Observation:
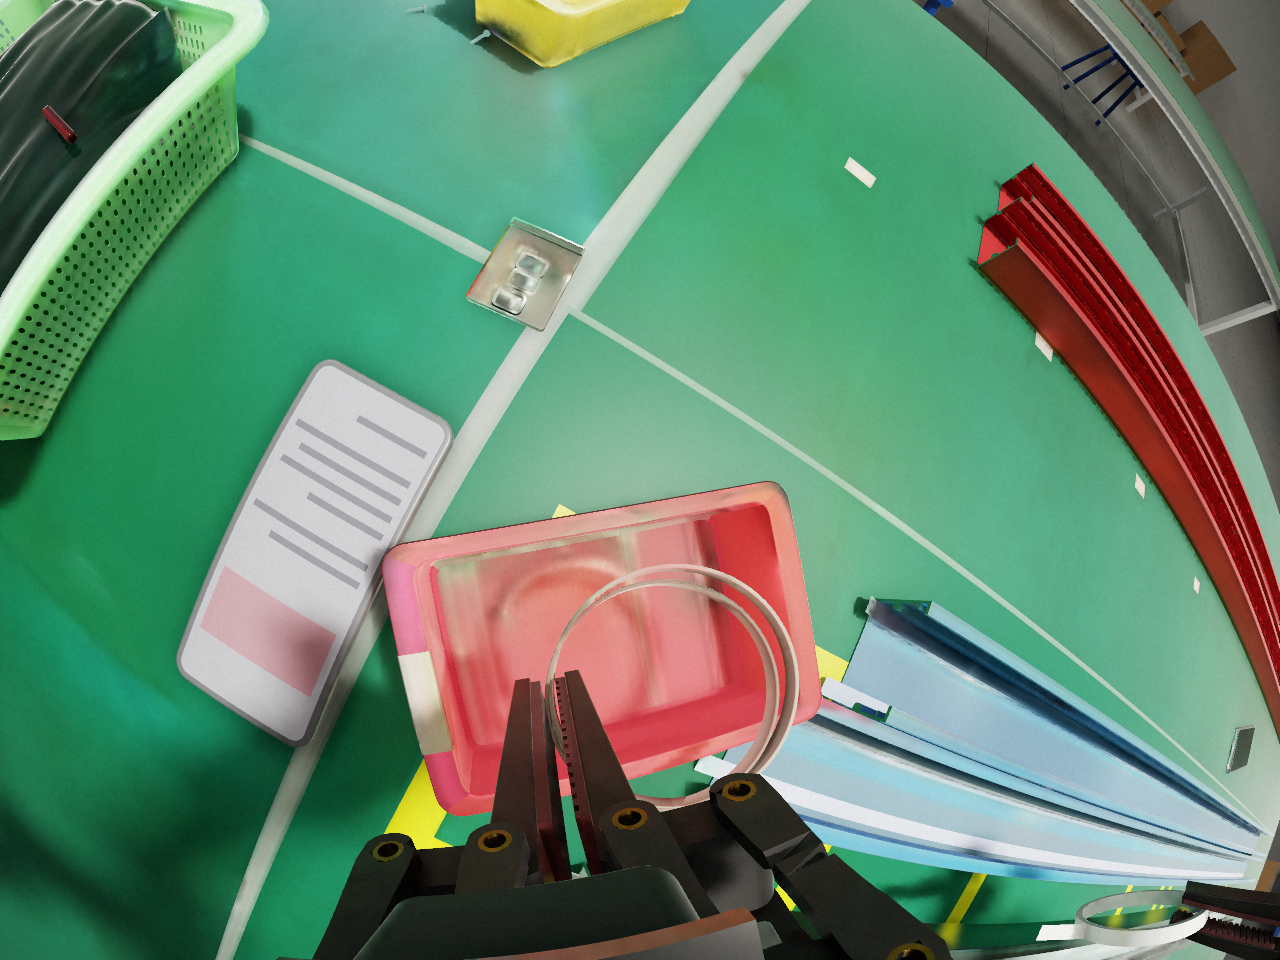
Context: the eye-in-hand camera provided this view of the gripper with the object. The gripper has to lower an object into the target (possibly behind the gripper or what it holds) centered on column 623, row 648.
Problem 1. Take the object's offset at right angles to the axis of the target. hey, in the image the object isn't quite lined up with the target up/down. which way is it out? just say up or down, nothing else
down
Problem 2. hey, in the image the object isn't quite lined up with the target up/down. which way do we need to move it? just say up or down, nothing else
up
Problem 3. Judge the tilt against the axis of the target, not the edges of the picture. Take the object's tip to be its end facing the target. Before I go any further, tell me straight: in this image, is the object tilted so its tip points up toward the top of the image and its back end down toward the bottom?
No
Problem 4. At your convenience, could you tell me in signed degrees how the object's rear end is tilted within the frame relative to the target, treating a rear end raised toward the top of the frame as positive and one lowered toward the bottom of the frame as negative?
+6°
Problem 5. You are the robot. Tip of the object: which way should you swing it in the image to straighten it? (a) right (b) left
b
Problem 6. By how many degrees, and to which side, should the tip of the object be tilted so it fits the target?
9° to the left
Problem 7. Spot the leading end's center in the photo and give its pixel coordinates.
x=664, y=691
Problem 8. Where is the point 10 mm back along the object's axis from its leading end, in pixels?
x=669, y=695
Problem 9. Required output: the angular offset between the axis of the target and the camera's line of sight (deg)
16°
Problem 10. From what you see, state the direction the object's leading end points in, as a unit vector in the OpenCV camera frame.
[-0.12, 0.26, 0.96]
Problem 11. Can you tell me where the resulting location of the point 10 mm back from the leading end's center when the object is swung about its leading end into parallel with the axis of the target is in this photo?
x=674, y=698
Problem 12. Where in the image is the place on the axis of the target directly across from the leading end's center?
x=635, y=656
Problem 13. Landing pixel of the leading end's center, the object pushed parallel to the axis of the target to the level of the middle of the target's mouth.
x=650, y=682
